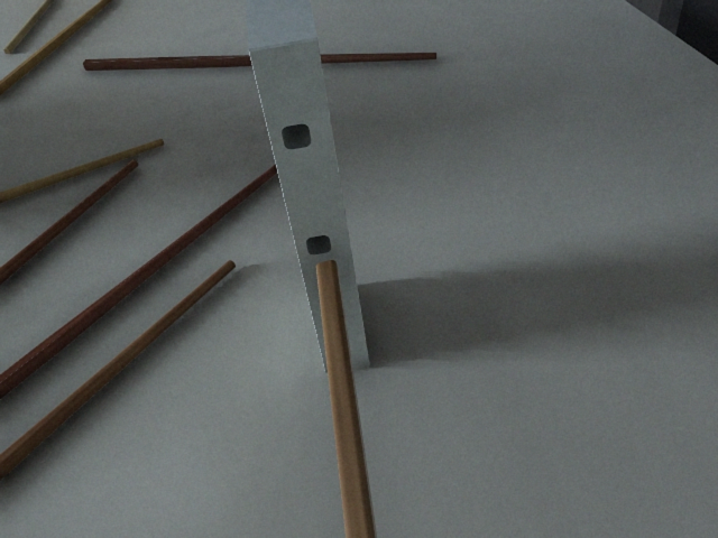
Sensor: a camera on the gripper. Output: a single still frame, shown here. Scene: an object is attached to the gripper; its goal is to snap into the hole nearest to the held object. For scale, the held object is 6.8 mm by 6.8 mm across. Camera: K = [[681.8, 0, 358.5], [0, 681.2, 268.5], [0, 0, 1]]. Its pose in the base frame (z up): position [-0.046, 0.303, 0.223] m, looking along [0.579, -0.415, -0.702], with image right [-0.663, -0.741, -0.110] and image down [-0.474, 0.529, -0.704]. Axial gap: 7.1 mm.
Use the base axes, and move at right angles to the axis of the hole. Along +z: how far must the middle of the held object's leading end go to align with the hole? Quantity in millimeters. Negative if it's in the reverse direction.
3.6
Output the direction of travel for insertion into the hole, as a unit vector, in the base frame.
[0.83, -0.56, 0.00]
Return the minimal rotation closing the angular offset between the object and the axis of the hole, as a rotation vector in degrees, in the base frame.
[0, 0, 1]
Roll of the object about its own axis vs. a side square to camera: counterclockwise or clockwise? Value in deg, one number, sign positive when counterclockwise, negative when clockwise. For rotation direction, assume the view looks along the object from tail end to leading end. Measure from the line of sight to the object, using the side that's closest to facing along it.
9.3
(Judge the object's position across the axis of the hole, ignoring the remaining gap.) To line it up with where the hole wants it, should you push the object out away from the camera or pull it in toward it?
Pull in
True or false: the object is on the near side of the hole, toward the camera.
False
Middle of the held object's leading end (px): [327, 266]
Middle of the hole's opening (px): [318, 245]
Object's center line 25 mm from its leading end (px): [334, 324]
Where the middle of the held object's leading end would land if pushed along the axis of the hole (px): [325, 252]
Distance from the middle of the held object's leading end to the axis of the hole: 3.9 mm
